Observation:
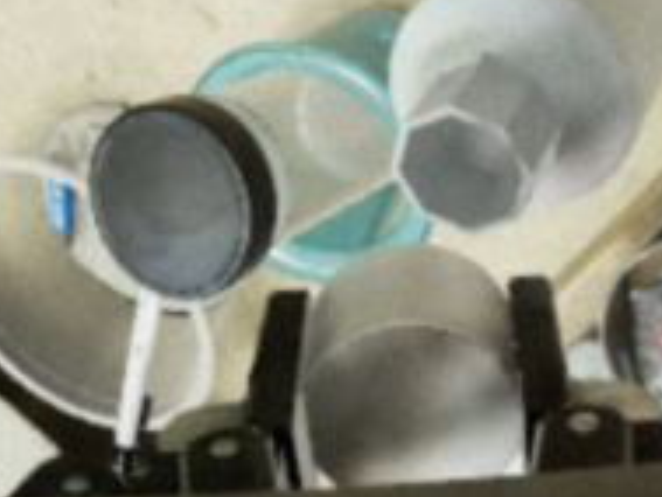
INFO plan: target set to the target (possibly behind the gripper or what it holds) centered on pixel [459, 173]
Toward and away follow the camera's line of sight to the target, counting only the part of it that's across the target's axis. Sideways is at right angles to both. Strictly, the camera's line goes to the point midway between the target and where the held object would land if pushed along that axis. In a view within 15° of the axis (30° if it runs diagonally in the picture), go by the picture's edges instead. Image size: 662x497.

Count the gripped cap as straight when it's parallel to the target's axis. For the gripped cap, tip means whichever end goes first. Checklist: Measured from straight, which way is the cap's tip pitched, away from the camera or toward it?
The tip is pitched 18.7° away from the camera.

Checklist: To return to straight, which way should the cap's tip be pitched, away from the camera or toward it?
The tip should be pitched 18.7° toward the camera.

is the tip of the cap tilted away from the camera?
yes

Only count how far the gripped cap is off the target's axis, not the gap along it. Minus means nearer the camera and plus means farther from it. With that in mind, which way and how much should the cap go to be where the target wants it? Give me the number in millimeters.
-1.9 mm

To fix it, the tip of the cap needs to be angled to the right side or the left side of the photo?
It needs to be angled to the right side.

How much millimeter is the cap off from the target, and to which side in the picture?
7.6 mm to the right

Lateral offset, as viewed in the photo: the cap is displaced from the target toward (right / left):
Right

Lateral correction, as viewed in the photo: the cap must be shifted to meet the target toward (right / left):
Left
